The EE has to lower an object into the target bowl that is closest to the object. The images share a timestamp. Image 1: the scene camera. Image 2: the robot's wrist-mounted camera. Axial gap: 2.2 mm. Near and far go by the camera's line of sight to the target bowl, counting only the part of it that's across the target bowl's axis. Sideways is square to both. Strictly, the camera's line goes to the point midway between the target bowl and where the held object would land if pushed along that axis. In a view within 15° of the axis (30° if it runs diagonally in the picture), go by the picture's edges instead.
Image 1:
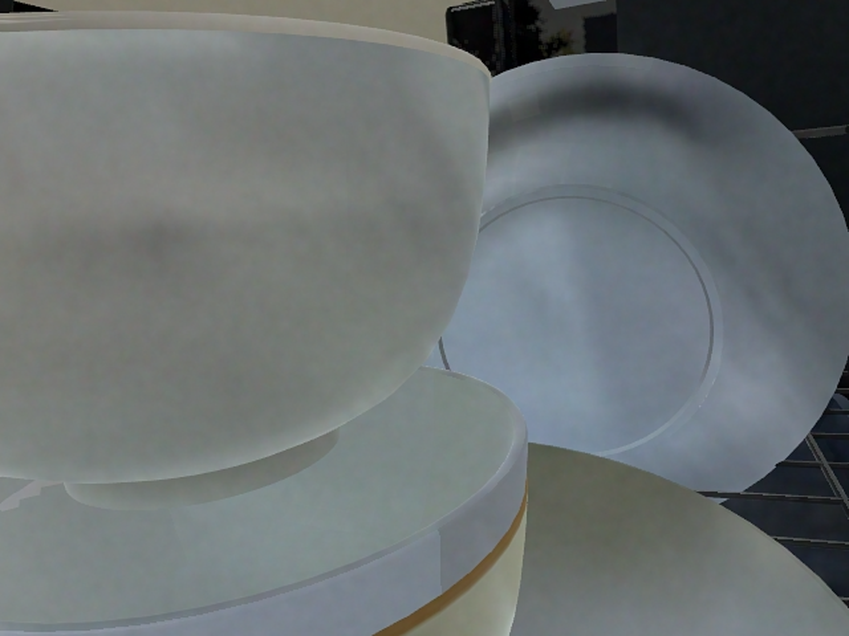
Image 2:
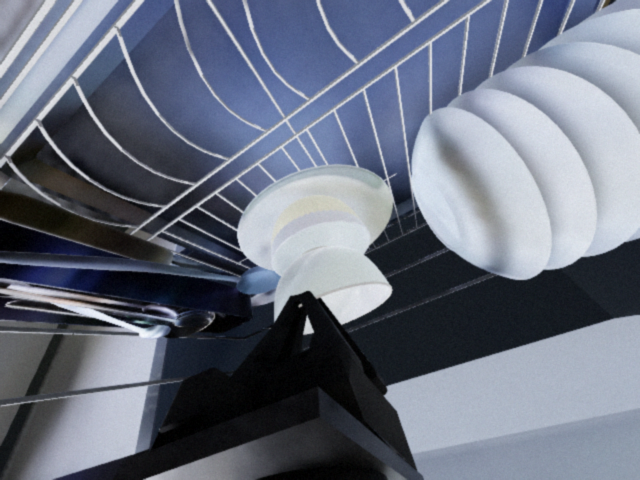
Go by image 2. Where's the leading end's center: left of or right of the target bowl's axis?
left

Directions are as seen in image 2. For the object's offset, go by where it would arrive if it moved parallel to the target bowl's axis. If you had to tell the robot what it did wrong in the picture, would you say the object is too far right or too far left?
I'd say it's too far left.

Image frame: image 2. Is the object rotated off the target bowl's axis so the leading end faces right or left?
left

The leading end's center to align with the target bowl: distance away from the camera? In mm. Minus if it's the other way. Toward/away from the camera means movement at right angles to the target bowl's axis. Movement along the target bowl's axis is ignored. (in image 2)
-1.1

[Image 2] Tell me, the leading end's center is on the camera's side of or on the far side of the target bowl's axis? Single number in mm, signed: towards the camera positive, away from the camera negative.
-1.1

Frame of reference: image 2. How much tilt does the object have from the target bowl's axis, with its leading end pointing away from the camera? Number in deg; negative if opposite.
0
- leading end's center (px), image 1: (210, 448)
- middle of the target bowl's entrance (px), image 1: (240, 444)
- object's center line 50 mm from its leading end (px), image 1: (169, 180)
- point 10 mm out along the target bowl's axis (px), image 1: (231, 396)
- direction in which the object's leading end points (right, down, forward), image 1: [0.09, 0.98, 0.18]
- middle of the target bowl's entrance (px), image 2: (322, 255)
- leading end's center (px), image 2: (317, 259)
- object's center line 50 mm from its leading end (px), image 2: (331, 301)
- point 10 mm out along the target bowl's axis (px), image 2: (325, 262)
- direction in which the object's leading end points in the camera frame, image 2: [-0.29, -0.77, 0.57]
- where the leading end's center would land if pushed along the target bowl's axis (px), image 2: (316, 257)
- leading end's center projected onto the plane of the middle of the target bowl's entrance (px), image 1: (212, 459)

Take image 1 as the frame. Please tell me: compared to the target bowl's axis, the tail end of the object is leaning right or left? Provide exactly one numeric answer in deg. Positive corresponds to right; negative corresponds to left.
1
